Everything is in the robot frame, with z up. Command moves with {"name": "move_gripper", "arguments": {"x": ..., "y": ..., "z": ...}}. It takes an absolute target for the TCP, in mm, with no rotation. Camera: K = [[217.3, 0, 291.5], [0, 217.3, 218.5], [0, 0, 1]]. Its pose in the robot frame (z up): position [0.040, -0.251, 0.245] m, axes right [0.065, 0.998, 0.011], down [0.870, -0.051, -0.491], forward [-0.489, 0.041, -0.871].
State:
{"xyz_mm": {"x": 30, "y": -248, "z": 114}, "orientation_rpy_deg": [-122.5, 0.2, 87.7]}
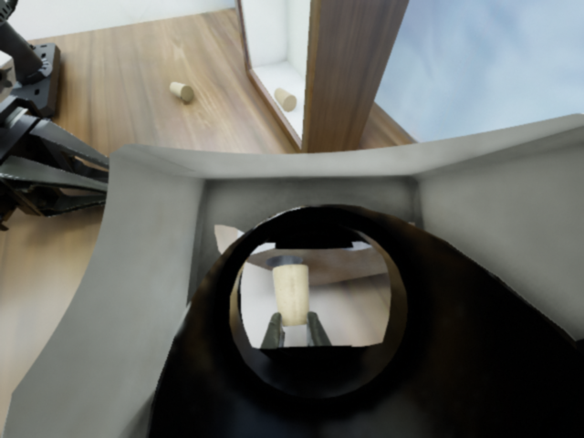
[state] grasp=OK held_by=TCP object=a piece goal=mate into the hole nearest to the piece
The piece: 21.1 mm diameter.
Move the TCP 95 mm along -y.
{"name": "move_gripper", "arguments": {"x": 30, "y": -343, "z": 114}}
